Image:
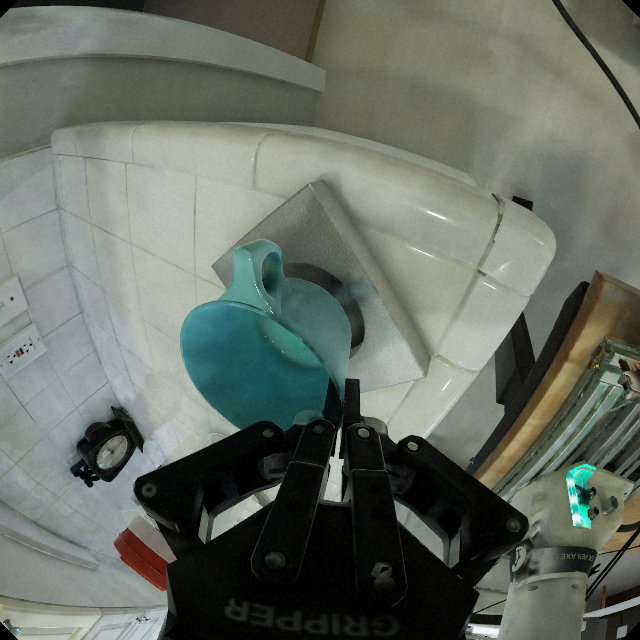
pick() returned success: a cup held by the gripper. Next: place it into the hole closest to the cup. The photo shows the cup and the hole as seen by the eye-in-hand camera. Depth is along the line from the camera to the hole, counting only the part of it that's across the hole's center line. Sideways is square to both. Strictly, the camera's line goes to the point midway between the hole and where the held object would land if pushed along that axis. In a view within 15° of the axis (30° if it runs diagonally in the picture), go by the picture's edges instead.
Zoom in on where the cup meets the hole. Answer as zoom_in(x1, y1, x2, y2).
zoom_in(200, 200, 390, 390)
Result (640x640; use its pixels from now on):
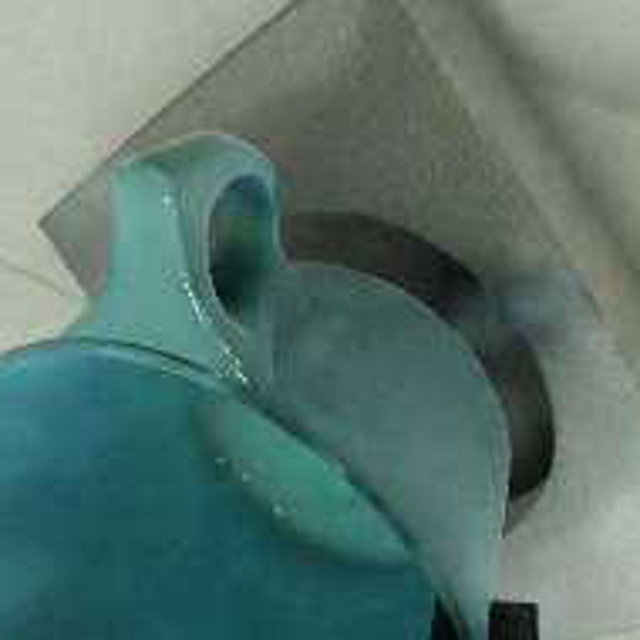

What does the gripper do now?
Swing the cup's rear end 3 deg left and 2 deg away from the camera, pivoting on its leading end. Move the cup 3.5 mm towards the camera. Then slide it straight in.

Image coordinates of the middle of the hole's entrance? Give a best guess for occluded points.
(365, 397)

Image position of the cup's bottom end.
(345, 417)

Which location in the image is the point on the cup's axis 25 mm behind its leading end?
(288, 489)

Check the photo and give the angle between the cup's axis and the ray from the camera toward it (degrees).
41

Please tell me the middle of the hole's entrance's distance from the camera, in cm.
20.2 cm

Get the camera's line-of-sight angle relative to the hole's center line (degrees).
42

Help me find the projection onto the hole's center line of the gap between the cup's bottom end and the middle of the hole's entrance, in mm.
4.5

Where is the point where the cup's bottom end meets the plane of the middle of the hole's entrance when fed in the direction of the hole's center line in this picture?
(355, 406)

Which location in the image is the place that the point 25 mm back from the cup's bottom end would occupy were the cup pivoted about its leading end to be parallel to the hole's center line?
(280, 487)

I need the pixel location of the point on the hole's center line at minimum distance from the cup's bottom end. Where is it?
(355, 408)
